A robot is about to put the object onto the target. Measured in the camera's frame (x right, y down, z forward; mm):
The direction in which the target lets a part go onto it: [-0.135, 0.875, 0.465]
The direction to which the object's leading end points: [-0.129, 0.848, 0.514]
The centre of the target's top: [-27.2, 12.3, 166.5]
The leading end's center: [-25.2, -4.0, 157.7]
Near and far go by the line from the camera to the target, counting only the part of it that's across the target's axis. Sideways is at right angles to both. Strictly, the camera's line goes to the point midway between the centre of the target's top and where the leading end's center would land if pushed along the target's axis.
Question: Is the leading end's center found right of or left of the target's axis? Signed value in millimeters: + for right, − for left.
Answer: -0.6
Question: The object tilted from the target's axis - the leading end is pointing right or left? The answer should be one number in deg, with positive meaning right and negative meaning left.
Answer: +1
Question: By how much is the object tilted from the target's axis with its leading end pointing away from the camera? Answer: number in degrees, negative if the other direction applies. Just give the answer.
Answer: +3
